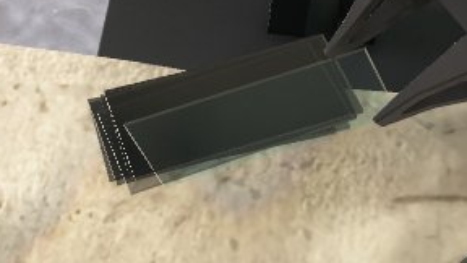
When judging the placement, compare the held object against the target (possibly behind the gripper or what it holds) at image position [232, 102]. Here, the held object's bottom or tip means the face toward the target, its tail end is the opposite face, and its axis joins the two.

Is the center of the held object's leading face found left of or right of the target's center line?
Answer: Right
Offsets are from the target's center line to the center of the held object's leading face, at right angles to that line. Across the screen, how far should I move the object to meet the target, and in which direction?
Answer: 17 mm to the left
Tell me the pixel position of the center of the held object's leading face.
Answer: (257, 120)
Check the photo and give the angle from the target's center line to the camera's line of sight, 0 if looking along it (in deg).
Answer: 32
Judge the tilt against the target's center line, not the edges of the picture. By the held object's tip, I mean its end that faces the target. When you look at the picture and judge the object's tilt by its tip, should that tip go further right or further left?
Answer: The tip should go further left.
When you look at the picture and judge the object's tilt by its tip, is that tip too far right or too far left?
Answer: The tip is too far right.
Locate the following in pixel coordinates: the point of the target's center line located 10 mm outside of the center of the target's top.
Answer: (232, 94)
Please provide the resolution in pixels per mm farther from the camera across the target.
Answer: 1.3
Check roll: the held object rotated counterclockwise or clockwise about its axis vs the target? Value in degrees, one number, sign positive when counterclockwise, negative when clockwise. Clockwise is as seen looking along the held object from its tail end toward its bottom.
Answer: -2
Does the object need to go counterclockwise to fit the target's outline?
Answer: Yes
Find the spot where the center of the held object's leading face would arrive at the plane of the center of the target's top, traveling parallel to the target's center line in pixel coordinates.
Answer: (255, 131)
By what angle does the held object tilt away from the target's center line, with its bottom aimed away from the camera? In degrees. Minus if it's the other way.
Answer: 5
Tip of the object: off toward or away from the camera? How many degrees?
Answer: Away, 5°
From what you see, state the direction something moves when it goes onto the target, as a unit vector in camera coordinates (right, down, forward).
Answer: [0.10, 0.59, 0.80]
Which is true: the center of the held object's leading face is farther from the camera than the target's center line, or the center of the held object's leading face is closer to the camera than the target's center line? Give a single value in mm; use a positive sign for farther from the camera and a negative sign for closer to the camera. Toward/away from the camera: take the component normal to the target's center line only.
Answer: -20
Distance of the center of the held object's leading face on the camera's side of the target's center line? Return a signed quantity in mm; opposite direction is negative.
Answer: 20
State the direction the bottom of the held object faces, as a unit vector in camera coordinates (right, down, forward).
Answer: [0.19, 0.52, 0.83]
